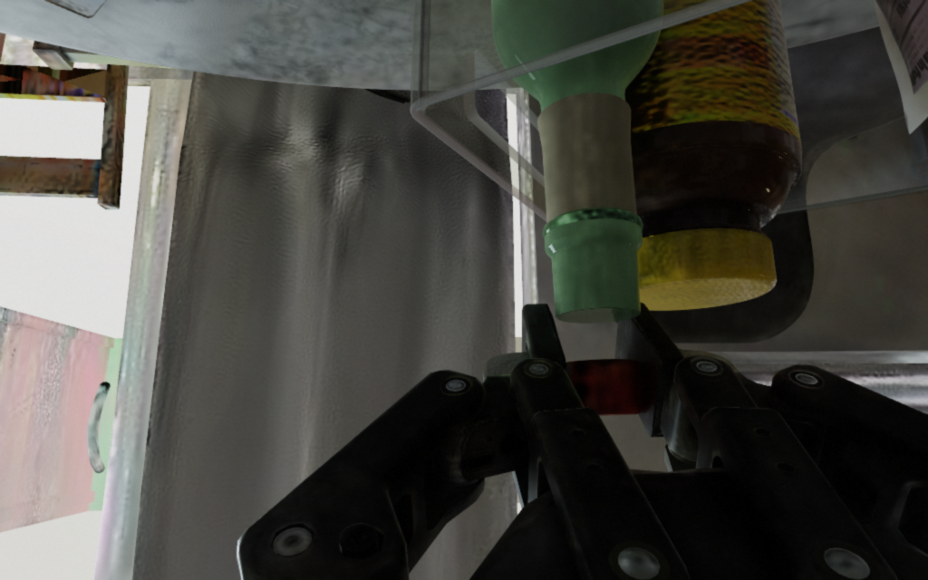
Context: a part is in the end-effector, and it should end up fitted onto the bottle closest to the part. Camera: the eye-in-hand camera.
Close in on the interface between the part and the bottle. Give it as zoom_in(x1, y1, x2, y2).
zoom_in(490, 250, 690, 450)
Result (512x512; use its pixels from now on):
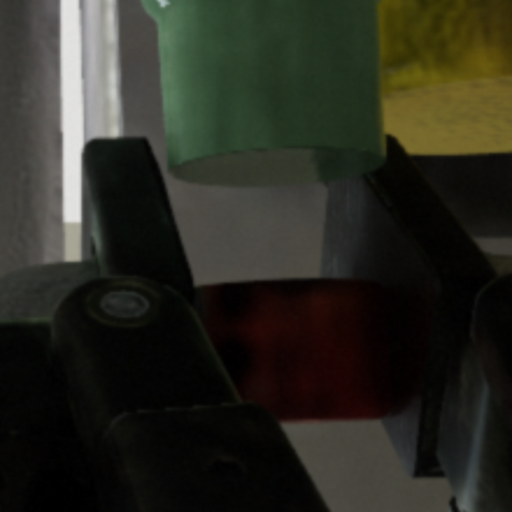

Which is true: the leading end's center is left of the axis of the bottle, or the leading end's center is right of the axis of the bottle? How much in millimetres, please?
2.0 mm left

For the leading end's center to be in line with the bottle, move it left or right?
Right

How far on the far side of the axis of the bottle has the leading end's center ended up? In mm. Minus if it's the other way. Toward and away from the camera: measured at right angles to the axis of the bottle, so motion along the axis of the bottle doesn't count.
4.9

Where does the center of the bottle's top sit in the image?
(275, 169)

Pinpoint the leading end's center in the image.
(263, 291)

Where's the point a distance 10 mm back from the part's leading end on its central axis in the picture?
(271, 389)

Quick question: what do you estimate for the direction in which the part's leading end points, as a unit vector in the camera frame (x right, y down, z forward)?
[-0.03, -0.97, 0.23]

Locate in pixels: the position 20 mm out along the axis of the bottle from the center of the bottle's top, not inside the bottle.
(288, 368)

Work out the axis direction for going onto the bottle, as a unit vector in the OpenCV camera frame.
[-0.01, -0.97, 0.23]

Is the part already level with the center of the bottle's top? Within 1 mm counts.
No

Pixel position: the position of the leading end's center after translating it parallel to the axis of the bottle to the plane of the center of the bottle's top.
(256, 178)

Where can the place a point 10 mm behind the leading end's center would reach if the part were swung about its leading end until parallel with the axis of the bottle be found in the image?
(269, 389)

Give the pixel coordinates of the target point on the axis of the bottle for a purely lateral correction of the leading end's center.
(283, 286)

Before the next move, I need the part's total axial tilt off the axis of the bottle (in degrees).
1.2
